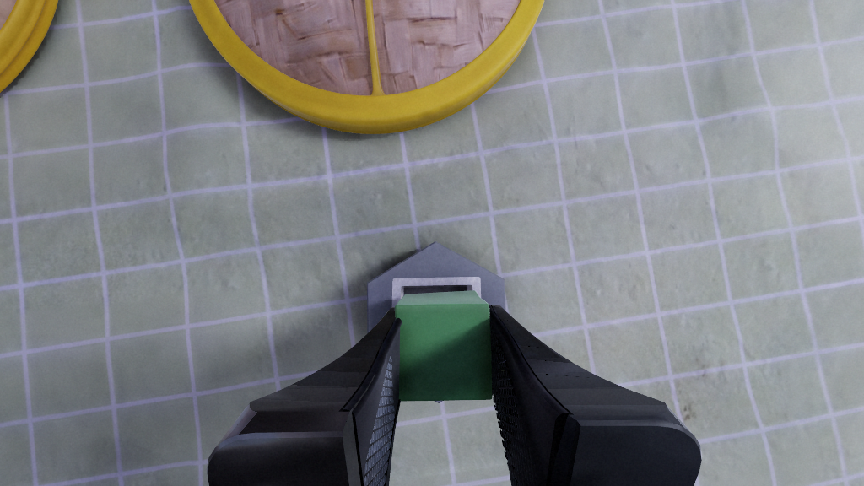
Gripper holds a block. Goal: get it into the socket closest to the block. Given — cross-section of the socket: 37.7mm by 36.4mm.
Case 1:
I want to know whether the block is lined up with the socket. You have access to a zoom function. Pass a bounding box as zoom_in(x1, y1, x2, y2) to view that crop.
zoom_in(330, 250, 480, 400)
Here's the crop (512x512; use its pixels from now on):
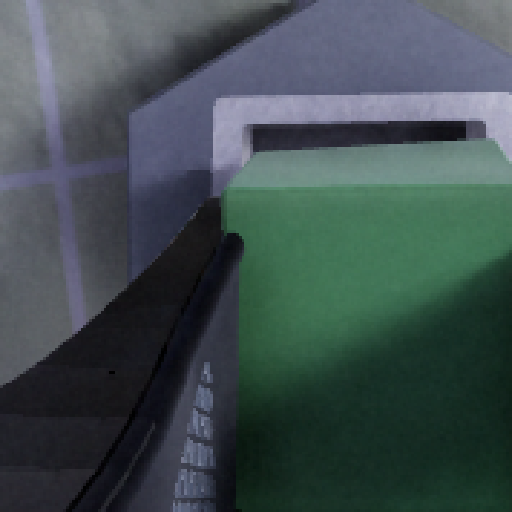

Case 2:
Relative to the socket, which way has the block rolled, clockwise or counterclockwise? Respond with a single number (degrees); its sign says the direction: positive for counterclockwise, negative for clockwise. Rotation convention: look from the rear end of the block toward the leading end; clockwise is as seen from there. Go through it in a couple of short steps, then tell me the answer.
Across its leading end, its midline runs from [255, 271] to [504, 259]
Matched to the socket, that would run from [255, 267] to [504, 263]
So it's rolled about 2° counterclockwise
=> 2

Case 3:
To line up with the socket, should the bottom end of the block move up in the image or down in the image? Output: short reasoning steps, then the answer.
Leading end at [380, 265], socket at [365, 244]
Gap along the axis ≈ 6.6 mm
Pushed straight in, it lands at [377, 254]
Its miss has a component of 9.7 px down in the image
Scale that way ≈ 6.83 px/mm
Offset = 9.7 / 6.83 = 1.4 mm
=> Up

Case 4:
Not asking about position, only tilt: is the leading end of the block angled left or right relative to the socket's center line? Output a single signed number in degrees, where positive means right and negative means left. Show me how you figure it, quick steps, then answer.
Leading end at [380, 265]
30 mm back along its center line: [386, 334]
If it were straight, that would be at [396, 335]
The difference has a component of 9.9 px left
At about 9.08 px/mm, that's 9.9 / 9.08 = 1.1 mm
Its rear end leans asin(1.1 / 30) = 2° that way, so its leading end points right
=> 2

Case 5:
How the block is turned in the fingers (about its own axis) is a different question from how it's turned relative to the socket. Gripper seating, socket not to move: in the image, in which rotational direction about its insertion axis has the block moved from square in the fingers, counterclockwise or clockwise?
Counterclockwise

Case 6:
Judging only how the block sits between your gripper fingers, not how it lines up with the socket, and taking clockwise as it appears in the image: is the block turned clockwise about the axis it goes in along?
No

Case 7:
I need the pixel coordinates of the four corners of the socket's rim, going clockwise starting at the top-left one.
[236, 124], [488, 118], [495, 365], [240, 373]

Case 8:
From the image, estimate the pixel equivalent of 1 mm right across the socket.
6.7

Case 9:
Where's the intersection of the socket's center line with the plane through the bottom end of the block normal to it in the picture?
[367, 255]
